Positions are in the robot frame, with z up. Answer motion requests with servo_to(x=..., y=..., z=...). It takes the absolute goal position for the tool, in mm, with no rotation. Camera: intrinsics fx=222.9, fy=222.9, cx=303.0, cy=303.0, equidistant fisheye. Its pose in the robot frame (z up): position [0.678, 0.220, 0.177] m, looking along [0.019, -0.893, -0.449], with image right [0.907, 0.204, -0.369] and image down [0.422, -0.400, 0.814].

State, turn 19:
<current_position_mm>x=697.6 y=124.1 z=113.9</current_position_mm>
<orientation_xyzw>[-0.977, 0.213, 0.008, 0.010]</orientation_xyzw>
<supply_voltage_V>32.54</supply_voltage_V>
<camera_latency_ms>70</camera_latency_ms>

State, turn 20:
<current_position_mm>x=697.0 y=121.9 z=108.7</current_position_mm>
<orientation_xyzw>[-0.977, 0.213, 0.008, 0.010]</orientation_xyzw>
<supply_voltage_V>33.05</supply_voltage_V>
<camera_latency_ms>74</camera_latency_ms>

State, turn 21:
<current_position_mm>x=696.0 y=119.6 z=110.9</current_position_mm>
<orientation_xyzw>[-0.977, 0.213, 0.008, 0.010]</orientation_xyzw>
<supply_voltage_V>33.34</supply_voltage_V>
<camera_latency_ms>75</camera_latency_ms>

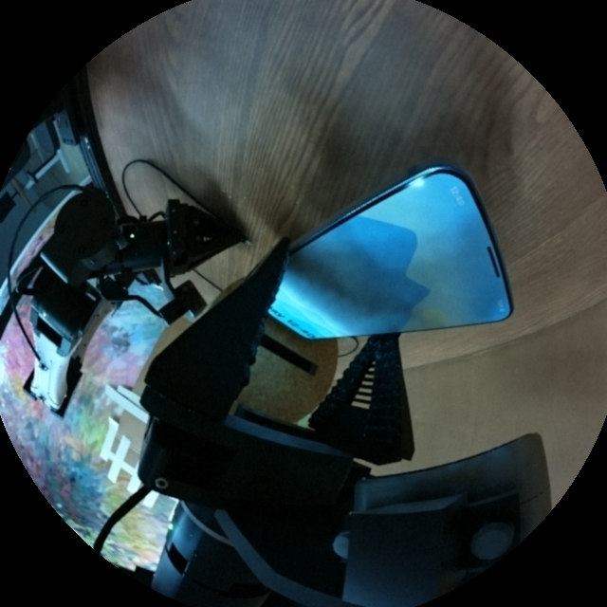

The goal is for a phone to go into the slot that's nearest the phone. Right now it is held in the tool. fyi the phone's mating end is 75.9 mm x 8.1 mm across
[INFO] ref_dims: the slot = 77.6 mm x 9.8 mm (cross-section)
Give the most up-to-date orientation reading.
[-0.977, 0.213, 0.008, 0.010]
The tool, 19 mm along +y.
servo_to(x=696.0, y=138.6, z=110.9)
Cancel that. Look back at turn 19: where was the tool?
x=697.6 y=124.1 z=113.9
